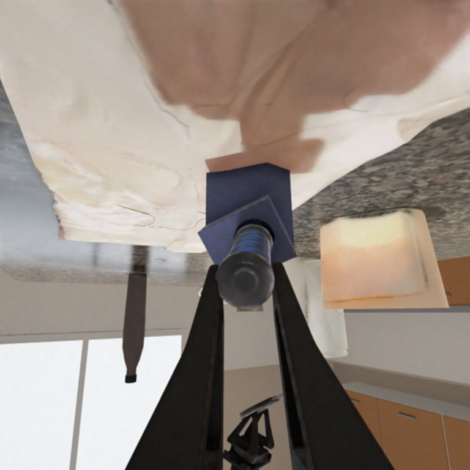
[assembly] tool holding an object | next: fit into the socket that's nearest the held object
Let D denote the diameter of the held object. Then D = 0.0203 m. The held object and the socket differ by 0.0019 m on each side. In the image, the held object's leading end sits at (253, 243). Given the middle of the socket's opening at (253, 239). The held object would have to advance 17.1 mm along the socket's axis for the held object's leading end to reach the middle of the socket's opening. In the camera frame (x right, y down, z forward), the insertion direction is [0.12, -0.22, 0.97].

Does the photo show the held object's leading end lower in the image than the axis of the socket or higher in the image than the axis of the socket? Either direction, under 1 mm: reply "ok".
higher
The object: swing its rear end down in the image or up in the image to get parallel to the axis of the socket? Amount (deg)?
down, 1 deg
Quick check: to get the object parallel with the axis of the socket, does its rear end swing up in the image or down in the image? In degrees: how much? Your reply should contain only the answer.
down, 1 deg
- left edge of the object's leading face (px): (233, 242)
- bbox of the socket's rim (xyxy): [233, 218, 274, 259]
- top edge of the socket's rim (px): (254, 218)
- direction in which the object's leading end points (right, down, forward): [0.11, -0.20, 0.97]
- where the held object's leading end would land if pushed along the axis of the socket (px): (255, 235)
